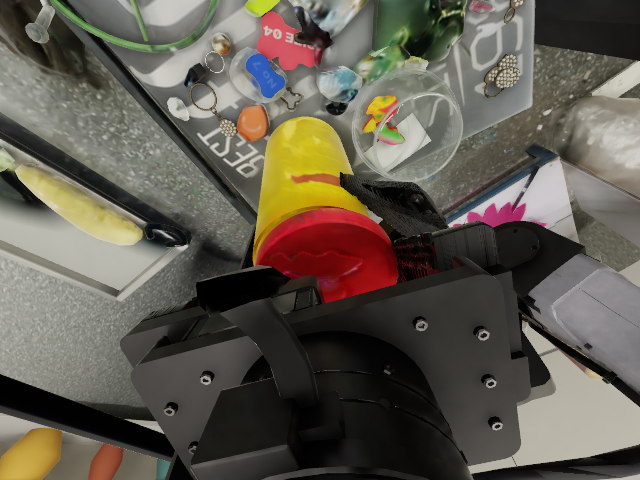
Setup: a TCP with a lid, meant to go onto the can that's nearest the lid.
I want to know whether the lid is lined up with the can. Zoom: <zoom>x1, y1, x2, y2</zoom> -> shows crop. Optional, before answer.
<zoom>240, 110, 490, 360</zoom>
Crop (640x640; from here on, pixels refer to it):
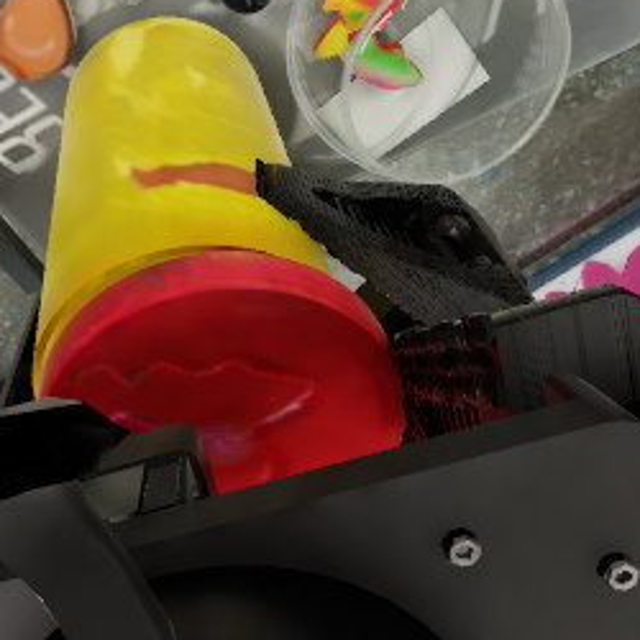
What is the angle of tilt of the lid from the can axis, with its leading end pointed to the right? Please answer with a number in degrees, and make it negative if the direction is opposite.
0
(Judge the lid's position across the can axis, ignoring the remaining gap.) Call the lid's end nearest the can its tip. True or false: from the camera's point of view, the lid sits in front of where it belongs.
False
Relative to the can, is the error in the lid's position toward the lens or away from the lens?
Away from the lens
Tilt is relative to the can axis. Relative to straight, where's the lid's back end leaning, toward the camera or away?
It's leaning toward the camera.
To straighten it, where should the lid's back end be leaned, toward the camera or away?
It should be leaned away from the camera.
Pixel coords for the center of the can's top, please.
(197, 381)
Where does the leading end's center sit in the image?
(219, 407)
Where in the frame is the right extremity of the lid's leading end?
(393, 381)
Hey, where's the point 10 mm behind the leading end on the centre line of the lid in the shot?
(223, 435)
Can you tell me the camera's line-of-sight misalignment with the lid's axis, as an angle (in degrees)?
42°
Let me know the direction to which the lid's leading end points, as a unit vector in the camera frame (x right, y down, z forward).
[-0.09, -0.57, 0.81]
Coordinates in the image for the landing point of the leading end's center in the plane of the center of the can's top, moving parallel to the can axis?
(215, 382)
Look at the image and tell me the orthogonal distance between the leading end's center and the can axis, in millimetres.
5 mm
